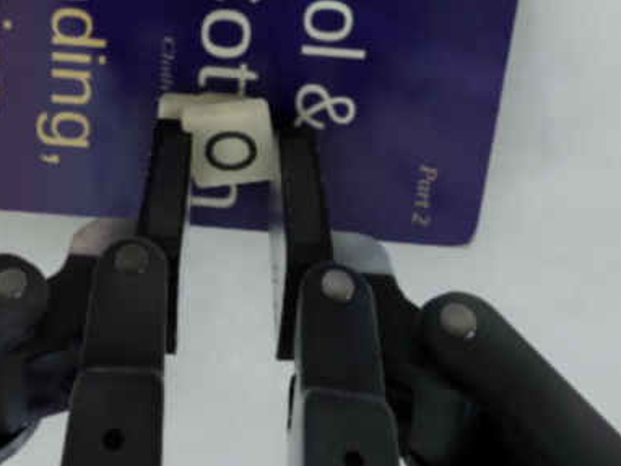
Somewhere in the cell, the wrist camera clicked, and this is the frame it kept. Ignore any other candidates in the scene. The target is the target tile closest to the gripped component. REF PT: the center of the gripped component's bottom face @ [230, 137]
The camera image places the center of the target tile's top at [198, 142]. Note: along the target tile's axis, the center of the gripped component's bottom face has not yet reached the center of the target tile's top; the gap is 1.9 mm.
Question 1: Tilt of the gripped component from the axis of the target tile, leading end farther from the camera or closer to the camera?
Closer
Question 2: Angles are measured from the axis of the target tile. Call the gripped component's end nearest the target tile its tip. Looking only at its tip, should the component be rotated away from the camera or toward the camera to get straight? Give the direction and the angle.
Away from the camera, 4.4°
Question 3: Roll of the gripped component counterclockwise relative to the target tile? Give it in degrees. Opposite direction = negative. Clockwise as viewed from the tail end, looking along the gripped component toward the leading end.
13.6
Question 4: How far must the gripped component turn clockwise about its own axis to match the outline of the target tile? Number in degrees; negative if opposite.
13.6
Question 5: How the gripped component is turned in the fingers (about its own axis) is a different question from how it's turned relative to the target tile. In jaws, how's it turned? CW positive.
-14.0°
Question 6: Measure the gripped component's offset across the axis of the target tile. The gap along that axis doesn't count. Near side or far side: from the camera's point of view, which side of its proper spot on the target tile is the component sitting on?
Near side
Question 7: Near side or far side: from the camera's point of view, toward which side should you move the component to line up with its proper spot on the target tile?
Far side
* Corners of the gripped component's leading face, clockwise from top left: [181, 107], [266, 96], [278, 166], [196, 176]
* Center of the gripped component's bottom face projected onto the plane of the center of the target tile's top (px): [230, 132]
